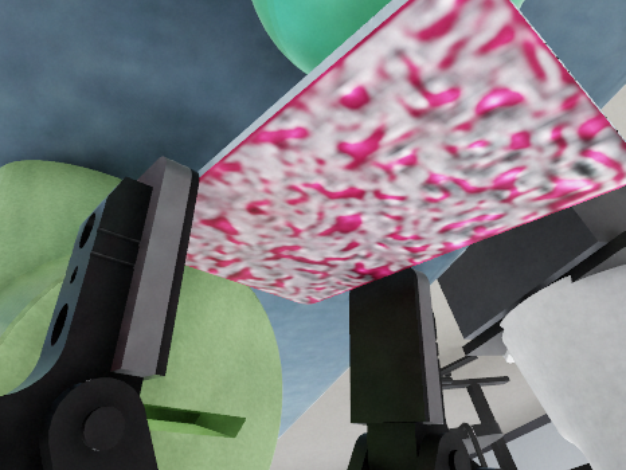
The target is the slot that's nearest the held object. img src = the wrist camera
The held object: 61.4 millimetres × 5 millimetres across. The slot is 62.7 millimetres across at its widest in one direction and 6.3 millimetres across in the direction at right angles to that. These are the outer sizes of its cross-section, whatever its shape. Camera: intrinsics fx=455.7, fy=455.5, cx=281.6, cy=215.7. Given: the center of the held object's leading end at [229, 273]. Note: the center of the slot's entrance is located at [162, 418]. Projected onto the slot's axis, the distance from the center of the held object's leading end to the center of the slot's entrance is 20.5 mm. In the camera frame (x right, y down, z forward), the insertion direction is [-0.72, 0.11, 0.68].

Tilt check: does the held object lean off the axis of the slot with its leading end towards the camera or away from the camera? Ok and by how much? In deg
Away, 8°

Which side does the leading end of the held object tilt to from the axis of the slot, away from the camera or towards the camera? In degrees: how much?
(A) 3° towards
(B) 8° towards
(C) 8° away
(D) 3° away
C

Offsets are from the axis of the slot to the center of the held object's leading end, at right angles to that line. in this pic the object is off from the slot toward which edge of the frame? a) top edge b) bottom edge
a

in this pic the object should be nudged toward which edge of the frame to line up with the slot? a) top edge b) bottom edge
b

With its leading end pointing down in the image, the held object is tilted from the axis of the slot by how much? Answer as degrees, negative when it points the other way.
15
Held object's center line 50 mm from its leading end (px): [370, 196]
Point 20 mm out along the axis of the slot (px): [206, 434]
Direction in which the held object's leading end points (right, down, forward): [-0.64, 0.39, 0.66]
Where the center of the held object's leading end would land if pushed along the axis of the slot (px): [185, 275]
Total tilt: 17°
